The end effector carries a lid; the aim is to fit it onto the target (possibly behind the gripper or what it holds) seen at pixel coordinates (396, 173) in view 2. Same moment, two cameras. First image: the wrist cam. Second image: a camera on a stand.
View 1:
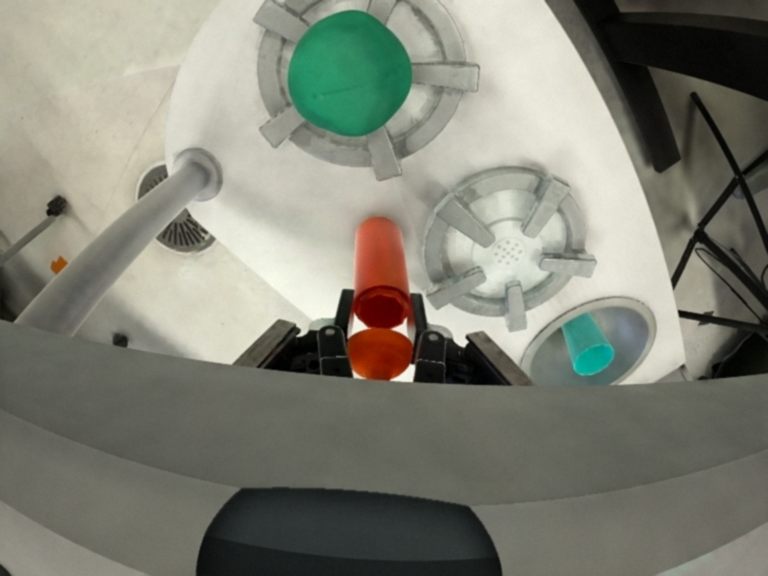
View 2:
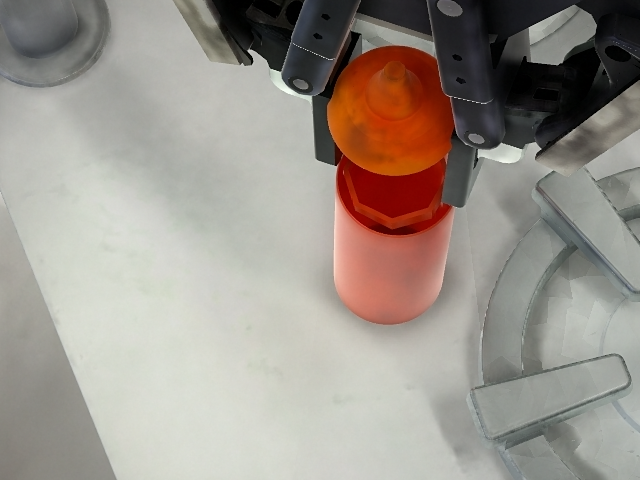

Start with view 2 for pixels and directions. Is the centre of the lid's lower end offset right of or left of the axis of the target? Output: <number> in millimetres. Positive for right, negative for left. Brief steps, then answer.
Leading end at [395, 111], target at [396, 173]
Gap along the axis ≈ 32.8 mm
Pushed straight on, it lands at [399, 162]
Its miss has a component of 3.2 px right
Scale that way ≈ 3.64 px/mm
Offset = 3.2 / 3.64 = 0.9 mm
Answer: 0.9
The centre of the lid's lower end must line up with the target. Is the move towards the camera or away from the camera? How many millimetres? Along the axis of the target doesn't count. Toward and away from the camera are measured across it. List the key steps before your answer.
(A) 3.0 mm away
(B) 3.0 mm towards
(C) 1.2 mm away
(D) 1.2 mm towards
View 2: leading end at [395, 111], target at [396, 173]
View 1: leading end at [379, 350], target at [381, 312]
Let g be the gap along the axis, d the offset away from view 2's camera, and s the offset to the right in view 2
s ≈ 0.9 mm
In view 2 it looks 15.8 mm out along the axis: 0.4 g + 0.92 d = 15.8
In view 1 it looks 19.2 mm out along the axis: 0.66 g - 0.7 d - 0.29 s = 19.2
Solving: g = 32.6 mm, d = 3.0 mm
Answer: B
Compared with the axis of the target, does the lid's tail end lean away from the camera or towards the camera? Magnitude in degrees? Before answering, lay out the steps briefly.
Leading end at [395, 111]
20 mm back along its center line: [391, 82]
If it were straight, that would be at [393, 77]
The difference has a component of 5.2 px towards the camera
At about 3.63 px/mm, that's 5.2 / 3.63 = 1.4 mm
Its tail end leans asin(1.4 / 20) = 4° that way, so its leading end points away from the camera
Answer: Towards, 4°
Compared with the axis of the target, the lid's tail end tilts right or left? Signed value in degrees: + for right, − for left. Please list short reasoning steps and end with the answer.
Leading end at [395, 111]
20 mm back along its center line: [391, 82]
If it were straight, that would be at [393, 77]
The difference has a component of 1.9 px left
At about 4.05 px/mm, that's 1.9 / 4.05 = 0.5 mm
Its tail end leans asin(0.5 / 20) = 1° that way, so its leading end points right
Answer: -1
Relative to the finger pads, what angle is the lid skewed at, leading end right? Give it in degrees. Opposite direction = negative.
1
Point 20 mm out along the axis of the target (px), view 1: [380, 337]
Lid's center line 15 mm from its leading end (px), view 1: [377, 374]
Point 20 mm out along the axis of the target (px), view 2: [394, 143]
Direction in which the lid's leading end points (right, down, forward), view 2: [0.09, 0.29, 0.95]
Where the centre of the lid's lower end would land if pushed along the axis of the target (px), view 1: [381, 308]
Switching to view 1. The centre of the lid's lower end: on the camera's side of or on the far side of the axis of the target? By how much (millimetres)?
Camera's side, 3.1 mm
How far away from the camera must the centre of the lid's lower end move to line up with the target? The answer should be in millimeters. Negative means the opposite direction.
3.1
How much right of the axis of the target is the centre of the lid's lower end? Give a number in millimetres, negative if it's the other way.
-0.3
